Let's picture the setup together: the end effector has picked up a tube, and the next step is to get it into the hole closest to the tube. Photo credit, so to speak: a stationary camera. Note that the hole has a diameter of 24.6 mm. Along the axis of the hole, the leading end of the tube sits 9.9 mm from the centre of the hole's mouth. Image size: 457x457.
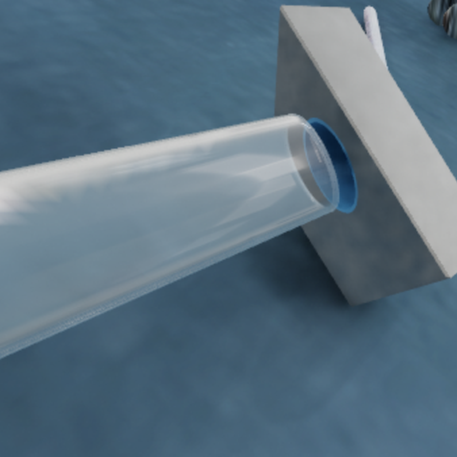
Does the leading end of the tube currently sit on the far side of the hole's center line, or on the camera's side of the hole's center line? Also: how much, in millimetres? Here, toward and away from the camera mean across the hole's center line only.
14.7 mm to the camera's side
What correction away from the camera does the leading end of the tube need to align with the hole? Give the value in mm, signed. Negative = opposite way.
14.7
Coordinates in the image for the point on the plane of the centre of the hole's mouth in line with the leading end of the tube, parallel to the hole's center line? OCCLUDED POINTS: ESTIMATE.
(350, 153)
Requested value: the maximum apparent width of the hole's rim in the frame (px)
94
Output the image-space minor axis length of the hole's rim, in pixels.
37
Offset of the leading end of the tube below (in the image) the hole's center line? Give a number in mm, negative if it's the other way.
-1.9
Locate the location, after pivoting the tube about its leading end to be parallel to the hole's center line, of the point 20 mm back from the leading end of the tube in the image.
(207, 199)
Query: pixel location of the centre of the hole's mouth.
(329, 169)
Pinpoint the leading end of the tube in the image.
(312, 166)
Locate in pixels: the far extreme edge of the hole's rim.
(313, 173)
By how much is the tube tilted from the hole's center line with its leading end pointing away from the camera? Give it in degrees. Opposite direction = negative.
0
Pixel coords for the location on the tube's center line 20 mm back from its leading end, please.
(208, 199)
